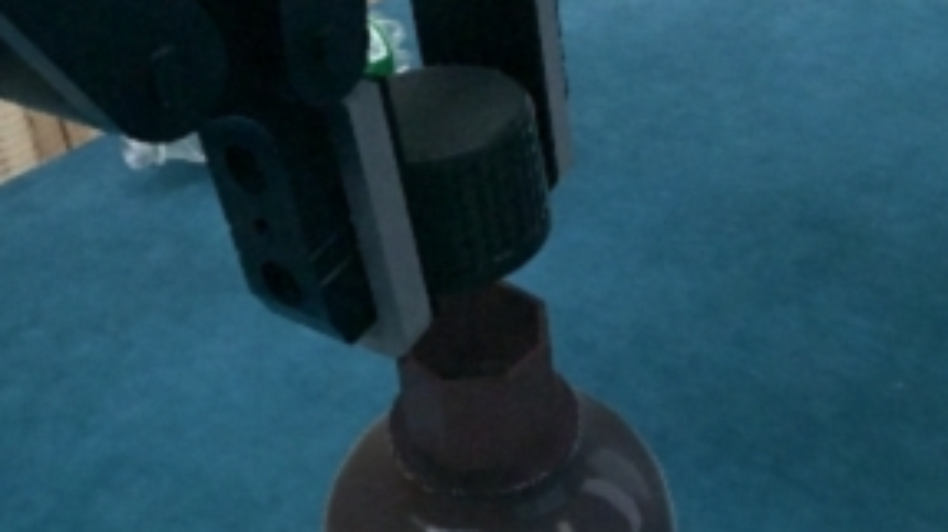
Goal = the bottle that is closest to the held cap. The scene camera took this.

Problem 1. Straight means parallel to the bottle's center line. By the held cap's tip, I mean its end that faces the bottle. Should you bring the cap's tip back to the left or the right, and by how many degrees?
The left, 4°
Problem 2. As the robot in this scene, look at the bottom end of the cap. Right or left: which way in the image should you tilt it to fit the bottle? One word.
left
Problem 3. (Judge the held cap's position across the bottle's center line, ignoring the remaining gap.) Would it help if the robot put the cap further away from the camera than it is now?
Yes
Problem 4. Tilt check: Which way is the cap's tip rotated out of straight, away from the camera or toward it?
The tip is rotated 2° away from the camera.
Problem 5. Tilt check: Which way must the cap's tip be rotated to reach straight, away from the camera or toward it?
The tip must be rotated 2° toward the camera.
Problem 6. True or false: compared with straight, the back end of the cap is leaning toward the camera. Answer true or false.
true
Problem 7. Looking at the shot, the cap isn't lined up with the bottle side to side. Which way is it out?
Left
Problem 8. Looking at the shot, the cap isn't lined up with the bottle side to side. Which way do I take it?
Right
